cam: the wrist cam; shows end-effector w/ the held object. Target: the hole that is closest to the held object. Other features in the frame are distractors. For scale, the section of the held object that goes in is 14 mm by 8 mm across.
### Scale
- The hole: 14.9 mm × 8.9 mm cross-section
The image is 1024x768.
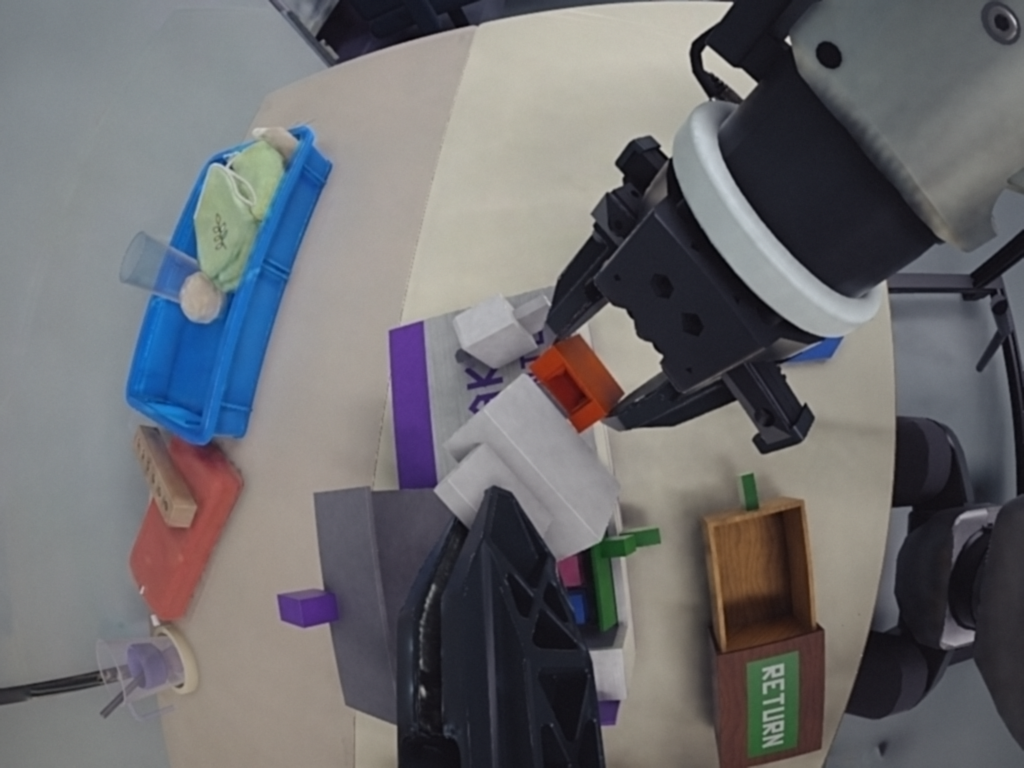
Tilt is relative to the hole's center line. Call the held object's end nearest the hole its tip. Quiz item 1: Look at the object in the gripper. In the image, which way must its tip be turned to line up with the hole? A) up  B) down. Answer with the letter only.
B

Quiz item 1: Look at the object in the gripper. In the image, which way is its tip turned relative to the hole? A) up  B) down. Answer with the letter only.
A

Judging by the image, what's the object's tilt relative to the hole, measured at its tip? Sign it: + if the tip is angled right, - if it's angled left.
-5°

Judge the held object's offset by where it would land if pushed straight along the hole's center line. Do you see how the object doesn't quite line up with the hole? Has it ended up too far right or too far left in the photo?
It's ended up too far right.

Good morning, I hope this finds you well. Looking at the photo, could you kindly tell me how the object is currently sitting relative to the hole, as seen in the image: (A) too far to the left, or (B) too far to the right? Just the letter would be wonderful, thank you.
B

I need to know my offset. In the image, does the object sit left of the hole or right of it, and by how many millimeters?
Right of it, 2.6 mm

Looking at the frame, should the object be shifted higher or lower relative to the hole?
Lower
